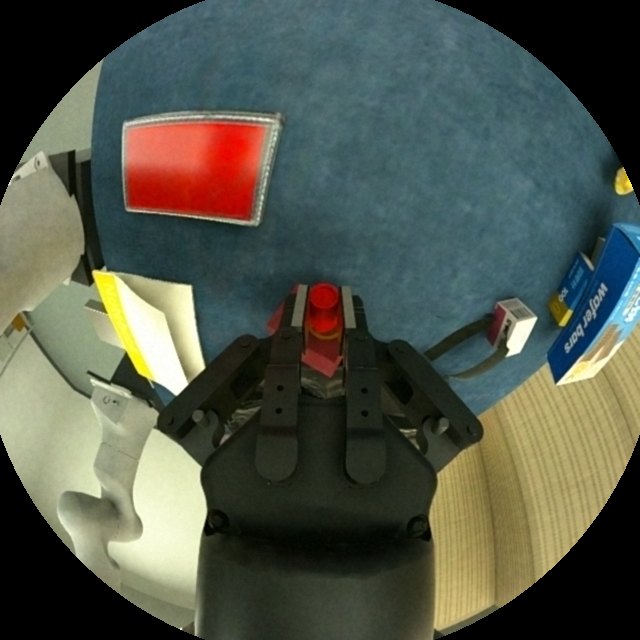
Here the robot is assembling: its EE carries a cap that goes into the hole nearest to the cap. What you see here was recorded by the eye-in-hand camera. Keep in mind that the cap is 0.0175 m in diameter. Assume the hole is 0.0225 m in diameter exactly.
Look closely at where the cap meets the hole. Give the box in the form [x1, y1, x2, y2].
[270, 270, 370, 370]
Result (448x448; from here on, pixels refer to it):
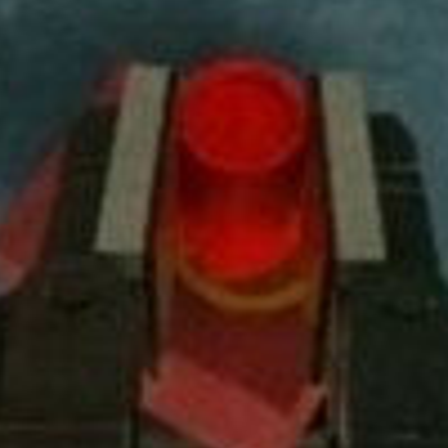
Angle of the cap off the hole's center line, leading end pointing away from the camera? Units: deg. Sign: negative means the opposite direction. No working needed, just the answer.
0
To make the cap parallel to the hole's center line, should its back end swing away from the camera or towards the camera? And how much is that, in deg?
0°
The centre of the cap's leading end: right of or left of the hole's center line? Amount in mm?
2.3 mm left
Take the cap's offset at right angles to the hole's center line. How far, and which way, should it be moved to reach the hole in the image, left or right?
2.3 mm right
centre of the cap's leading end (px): x=237, y=227
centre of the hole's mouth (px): x=252, y=231
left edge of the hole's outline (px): x=181, y=226
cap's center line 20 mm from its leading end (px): x=240, y=158
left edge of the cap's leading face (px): x=181, y=223
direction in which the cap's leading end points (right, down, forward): [-0.01, 0.47, 0.88]
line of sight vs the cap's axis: 28°
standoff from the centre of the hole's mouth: 6.6 mm
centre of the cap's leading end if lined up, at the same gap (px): x=254, y=212
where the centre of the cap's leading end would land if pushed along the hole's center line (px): x=236, y=247
